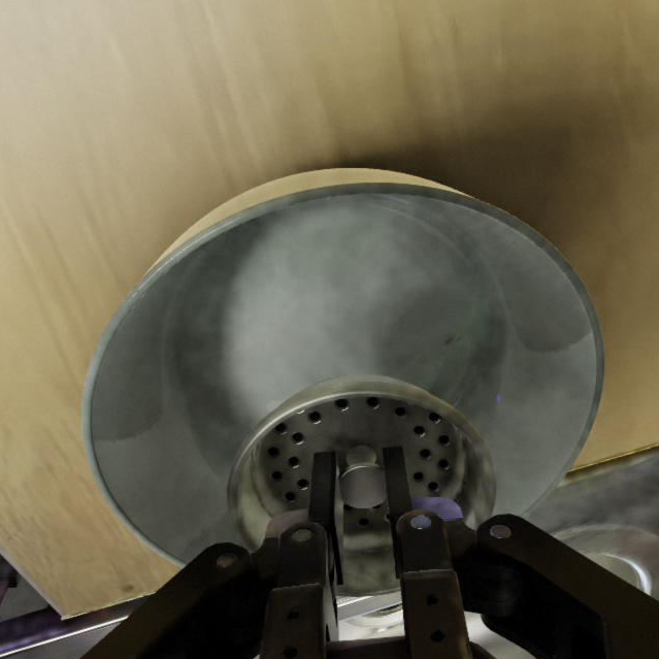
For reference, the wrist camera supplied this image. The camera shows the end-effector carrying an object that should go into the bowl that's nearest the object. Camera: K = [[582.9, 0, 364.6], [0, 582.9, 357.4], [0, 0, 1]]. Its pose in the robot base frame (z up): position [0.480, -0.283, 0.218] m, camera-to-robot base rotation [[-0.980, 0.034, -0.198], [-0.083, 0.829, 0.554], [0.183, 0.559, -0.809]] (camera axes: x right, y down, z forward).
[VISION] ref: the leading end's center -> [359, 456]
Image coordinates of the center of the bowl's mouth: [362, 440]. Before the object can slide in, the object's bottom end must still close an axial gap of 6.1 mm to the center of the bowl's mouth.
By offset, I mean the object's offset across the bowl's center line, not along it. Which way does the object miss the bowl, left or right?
left
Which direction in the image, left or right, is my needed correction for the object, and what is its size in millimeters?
Right, 2.2 mm
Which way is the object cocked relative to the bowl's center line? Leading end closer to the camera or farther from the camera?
farther
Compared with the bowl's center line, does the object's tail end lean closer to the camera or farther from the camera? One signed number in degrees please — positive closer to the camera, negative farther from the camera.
8.2
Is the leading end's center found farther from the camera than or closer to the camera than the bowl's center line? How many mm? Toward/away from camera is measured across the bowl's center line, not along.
farther, 0.9 mm
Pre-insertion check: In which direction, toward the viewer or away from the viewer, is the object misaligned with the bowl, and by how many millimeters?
Away from the viewer, 0.9 mm
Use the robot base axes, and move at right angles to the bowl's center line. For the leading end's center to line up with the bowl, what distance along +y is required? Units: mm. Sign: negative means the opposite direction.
-1.4
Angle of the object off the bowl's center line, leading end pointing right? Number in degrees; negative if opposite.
6.1
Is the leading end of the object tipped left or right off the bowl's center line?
right
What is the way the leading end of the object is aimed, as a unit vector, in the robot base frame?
[-0.14, 0.11, -0.98]
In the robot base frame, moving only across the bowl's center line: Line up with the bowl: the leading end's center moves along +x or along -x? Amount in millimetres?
-x, 1.9 mm
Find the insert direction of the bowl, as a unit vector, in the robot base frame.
[0.00, 0.00, -1.00]
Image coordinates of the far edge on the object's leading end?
[376, 526]
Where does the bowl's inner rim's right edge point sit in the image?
[600, 377]
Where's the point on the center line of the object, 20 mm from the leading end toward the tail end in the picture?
[362, 496]
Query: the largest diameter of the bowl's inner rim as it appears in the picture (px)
516 px
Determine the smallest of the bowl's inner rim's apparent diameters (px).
390 px
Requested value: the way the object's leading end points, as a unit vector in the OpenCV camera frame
[-0.05, -0.46, 0.88]
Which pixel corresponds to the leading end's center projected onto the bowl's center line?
[365, 452]
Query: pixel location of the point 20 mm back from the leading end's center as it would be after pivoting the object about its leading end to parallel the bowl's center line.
[370, 501]
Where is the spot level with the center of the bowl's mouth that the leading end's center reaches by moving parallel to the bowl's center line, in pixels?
[356, 443]
